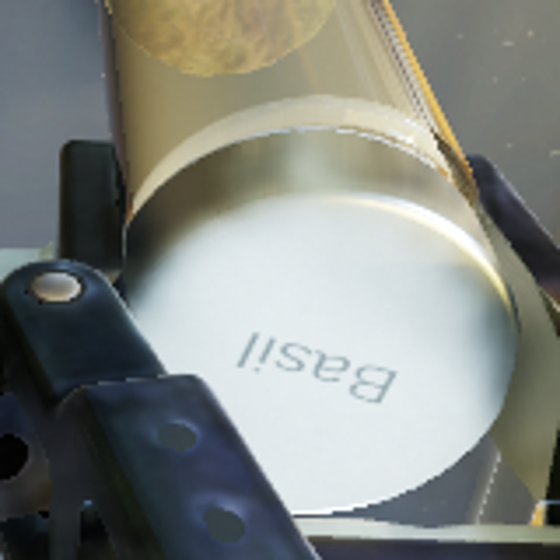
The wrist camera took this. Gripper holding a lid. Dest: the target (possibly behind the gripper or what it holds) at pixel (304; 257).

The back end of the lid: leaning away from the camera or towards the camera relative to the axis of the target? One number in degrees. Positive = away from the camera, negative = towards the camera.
-6

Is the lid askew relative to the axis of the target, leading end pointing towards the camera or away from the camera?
away

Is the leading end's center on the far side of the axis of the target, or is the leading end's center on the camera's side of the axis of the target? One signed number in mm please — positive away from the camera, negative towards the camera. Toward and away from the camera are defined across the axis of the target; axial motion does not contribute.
0

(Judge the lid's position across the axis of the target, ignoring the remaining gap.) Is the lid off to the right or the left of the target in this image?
The left

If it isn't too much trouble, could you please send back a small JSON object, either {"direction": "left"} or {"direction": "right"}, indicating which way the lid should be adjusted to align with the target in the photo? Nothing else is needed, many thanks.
{"direction": "right"}

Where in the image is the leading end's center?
(296, 287)

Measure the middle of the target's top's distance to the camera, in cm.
15.8 cm

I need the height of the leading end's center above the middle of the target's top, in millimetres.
4

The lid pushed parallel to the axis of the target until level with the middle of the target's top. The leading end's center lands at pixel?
(290, 262)
